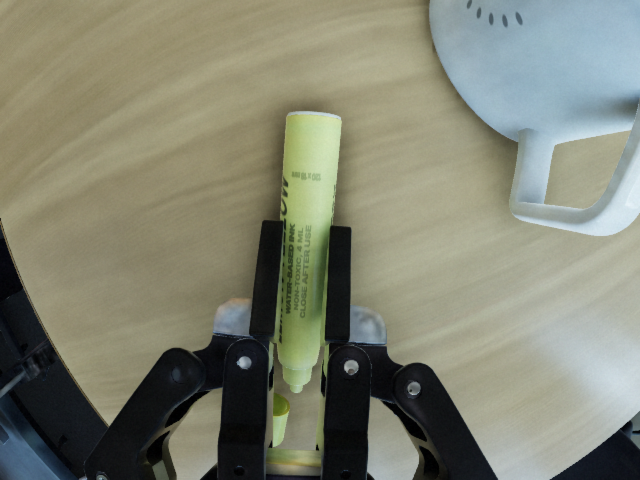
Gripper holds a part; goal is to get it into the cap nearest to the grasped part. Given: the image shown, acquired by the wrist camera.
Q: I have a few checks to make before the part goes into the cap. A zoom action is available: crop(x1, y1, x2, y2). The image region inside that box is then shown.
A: crop(220, 300, 350, 430)
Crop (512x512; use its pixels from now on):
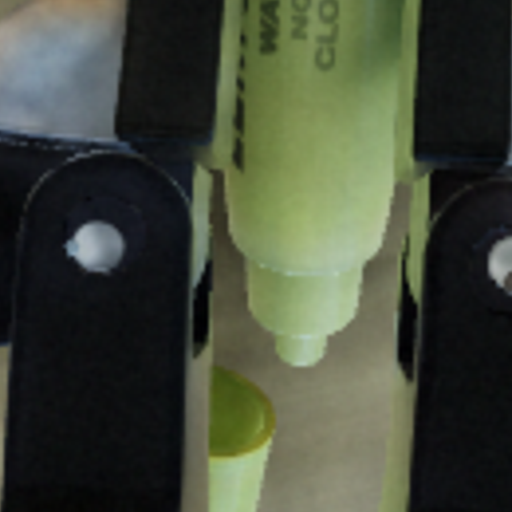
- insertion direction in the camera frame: [-0.26, 0.94, 0.21]
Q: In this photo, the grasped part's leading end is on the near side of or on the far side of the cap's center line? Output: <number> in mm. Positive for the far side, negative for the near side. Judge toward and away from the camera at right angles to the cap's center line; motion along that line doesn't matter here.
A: +2.6
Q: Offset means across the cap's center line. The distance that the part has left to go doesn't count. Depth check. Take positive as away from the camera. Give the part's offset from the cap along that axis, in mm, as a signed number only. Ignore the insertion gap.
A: +2.6
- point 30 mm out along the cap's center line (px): [264, 204]
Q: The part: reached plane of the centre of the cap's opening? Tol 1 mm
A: no
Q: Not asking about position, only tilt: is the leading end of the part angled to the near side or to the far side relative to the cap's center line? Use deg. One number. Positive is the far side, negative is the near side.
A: +2.7
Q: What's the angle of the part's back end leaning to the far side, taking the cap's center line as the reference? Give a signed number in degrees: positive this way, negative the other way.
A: -2.7
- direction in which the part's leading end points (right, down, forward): [-0.08, 0.97, 0.25]
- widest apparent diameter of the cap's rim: 113 px
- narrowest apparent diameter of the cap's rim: 74 px
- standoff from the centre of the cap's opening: 8.4 mm
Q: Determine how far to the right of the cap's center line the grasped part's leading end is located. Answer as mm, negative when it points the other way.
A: +8.3
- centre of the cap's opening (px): [208, 407]
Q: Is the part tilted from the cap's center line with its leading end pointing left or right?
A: right
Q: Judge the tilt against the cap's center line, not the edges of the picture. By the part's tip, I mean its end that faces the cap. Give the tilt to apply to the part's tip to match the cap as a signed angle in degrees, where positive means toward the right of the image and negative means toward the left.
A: -10.5°
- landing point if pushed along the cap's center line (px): [283, 414]
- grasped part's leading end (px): [299, 363]
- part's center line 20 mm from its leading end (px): [306, 224]
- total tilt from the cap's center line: 10.9 deg
